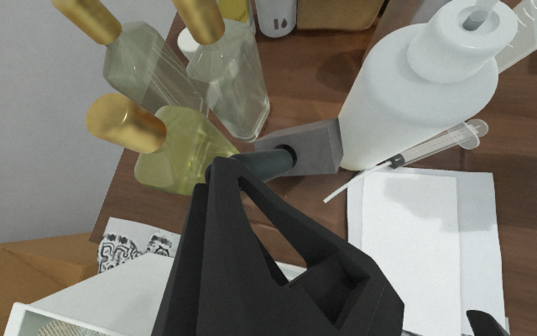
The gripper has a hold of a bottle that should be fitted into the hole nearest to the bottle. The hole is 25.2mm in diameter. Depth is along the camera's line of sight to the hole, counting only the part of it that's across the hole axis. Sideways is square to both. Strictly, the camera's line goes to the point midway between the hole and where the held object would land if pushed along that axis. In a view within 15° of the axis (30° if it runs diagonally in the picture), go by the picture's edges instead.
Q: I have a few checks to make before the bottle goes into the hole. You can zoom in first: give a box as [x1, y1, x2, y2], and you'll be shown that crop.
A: [220, 130, 320, 230]
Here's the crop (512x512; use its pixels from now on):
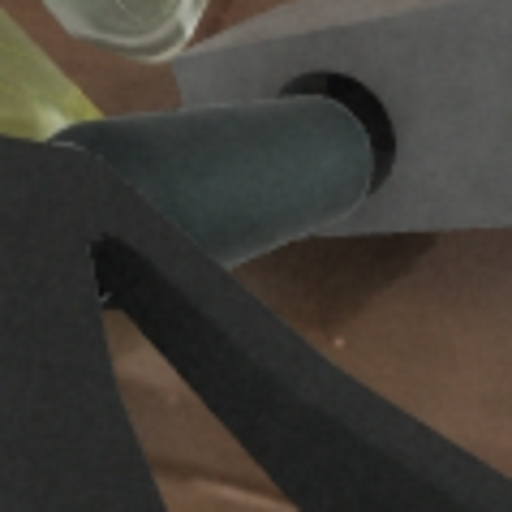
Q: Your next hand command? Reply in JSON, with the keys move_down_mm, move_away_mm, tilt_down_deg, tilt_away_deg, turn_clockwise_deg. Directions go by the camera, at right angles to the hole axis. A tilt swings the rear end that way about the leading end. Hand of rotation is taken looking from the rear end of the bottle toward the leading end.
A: {"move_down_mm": -1.1, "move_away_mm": -3.7, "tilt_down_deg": 11, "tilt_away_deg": 9, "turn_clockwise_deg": 0}
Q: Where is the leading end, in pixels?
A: (314, 160)
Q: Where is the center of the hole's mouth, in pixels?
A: (329, 139)
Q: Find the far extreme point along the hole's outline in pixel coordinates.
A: (285, 176)
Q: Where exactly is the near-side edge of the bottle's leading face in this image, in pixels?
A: (362, 122)
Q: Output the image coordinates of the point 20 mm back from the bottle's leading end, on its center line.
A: (262, 173)
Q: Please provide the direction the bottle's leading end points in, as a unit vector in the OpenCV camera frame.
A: [0.49, -0.14, 0.86]
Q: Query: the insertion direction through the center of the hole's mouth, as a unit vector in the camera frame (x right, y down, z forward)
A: [0.47, -0.38, 0.79]
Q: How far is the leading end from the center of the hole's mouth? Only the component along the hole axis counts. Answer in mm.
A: 2.6 mm
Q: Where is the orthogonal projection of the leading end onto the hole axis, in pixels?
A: (323, 143)
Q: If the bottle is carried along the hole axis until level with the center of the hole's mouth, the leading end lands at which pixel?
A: (320, 155)
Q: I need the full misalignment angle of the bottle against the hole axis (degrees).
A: 14
